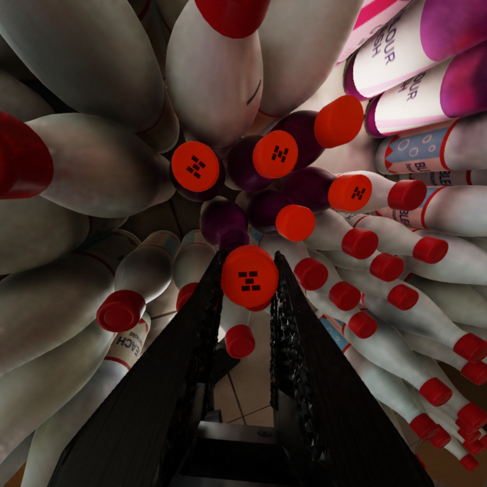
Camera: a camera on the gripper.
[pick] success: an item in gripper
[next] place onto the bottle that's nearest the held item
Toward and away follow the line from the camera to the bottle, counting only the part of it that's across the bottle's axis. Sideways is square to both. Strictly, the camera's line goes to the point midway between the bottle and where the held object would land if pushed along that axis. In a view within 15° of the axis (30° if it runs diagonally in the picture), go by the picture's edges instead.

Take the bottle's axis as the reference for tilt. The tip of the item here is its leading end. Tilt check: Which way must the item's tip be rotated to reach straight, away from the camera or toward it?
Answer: The tip must be rotated 15° toward the camera.
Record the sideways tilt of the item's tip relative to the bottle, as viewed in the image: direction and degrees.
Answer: Right, 8°
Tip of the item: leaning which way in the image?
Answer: Right
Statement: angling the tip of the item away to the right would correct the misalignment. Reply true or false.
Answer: false
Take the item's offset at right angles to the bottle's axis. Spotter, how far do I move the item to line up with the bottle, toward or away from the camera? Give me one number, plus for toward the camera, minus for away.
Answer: +5 mm
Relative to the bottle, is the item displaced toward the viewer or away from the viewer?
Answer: Away from the viewer
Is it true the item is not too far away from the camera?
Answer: No
